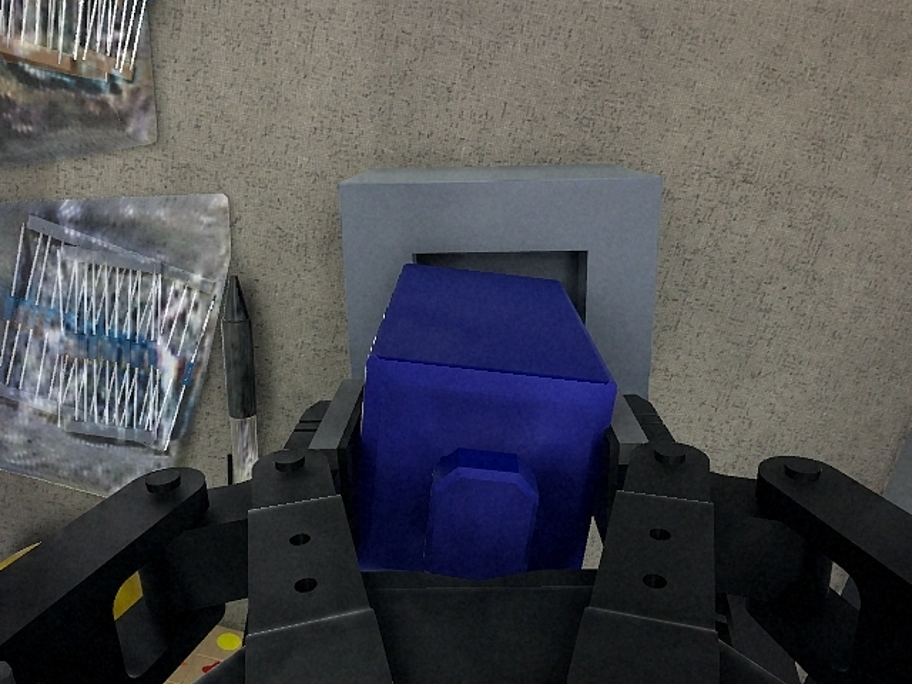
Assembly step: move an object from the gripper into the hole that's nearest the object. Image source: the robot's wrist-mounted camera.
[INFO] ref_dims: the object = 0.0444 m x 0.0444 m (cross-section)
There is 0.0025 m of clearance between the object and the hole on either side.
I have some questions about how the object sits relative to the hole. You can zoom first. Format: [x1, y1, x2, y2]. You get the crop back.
[240, 190, 670, 620]
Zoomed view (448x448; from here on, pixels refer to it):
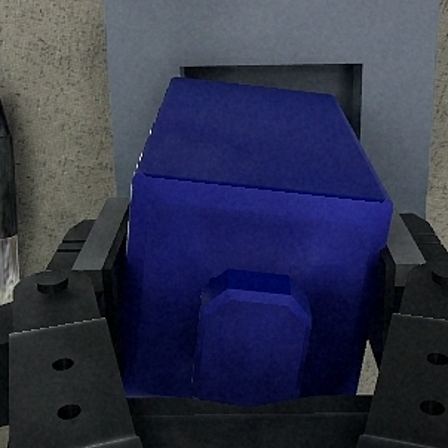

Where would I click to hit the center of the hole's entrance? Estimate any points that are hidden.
[271, 152]

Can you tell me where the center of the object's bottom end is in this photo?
[243, 163]

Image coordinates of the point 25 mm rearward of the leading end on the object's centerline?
[244, 195]

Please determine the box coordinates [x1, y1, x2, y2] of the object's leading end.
[156, 75, 335, 244]

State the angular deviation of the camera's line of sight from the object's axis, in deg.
19

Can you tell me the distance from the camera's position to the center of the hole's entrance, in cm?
20.4 cm

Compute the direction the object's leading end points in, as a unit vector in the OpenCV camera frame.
[0.01, -0.32, 0.95]

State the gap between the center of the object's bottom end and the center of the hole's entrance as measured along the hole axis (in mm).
2

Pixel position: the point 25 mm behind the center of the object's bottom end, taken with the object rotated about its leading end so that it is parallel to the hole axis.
[244, 193]

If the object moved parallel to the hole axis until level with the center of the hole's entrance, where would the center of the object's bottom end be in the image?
[243, 160]

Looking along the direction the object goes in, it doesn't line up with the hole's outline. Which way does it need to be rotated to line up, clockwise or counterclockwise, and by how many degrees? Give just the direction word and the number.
counterclockwise 8

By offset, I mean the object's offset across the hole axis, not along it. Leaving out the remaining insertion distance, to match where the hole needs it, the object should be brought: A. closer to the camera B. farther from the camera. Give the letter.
A

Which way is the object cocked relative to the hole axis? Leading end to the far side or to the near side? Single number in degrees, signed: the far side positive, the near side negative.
-2

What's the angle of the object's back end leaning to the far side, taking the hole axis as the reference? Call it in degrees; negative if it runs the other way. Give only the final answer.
2
